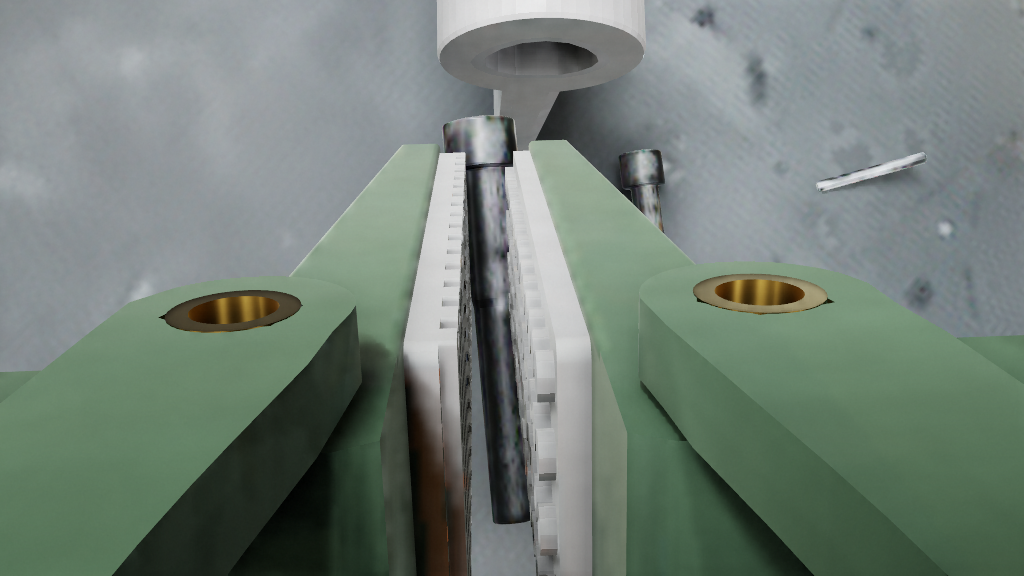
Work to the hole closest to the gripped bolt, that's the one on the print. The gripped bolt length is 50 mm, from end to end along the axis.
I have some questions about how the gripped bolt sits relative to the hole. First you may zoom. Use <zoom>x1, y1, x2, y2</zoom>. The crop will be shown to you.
<zoom>300, 30, 750, 480</zoom>
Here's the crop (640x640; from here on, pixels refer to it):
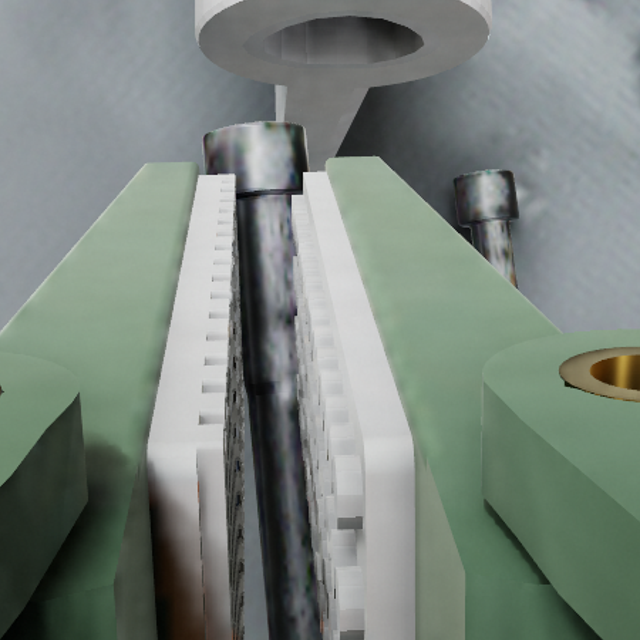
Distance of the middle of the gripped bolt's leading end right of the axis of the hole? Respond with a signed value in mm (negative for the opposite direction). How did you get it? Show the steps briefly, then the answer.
Leading end at (253, 128), hole at (343, 41)
Gap along the axis ≈ 7.9 mm
Pushed straight in, it lands at (252, 42)
Its miss has a component of 91.2 px left
Scale that way ≈ 11.21 px/mm
Offset = 91.2 / 11.21 = 8.1 mm
Answer: -8.1
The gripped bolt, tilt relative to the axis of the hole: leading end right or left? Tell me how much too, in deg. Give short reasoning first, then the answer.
Leading end at (253, 128)
30 mm back along its center line: (285, 466)
If it were straight, that would be at (258, 467)
The difference has a component of 26.8 px right
At about 11.58 px/mm, that's 26.8 / 11.58 = 2.3 mm
Its tail end leans asin(2.3 / 30) = 4° that way, so its leading end points left
Answer: Left, 4 deg
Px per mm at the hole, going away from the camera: 4.1
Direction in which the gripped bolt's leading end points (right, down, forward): [-0.10, -0.99, 0.06]
